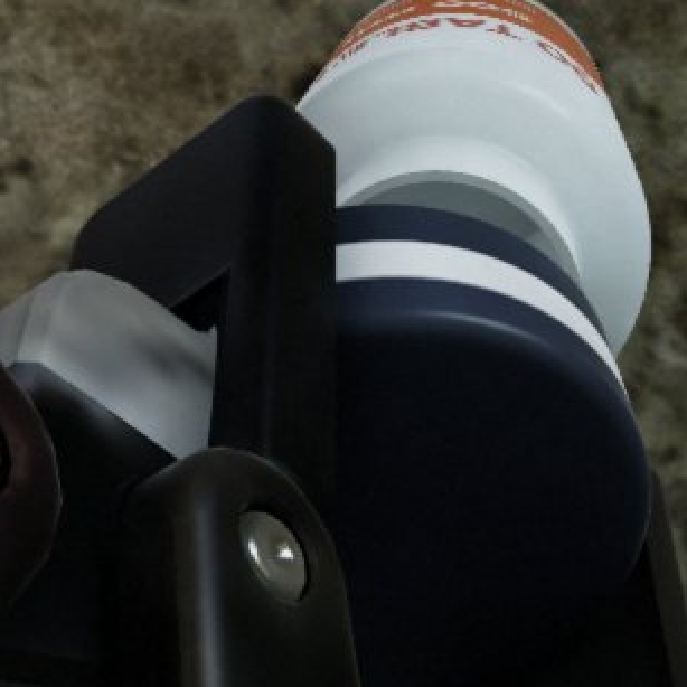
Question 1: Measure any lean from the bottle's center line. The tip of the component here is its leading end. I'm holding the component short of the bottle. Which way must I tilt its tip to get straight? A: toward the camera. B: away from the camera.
B
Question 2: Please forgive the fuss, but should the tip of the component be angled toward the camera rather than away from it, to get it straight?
No
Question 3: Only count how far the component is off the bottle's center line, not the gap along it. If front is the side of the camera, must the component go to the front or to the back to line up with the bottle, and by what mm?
To the back, 5.2 mm.
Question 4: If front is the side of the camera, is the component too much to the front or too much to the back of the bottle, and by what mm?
Too much to the front, 5.2 mm.
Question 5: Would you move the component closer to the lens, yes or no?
No
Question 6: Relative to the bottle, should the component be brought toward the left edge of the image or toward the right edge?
It should be brought toward the right edge.
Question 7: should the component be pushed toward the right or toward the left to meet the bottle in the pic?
toward the right
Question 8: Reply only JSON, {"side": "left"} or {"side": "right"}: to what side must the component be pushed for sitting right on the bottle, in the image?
{"side": "right"}
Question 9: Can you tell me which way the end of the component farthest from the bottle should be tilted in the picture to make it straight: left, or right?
Left
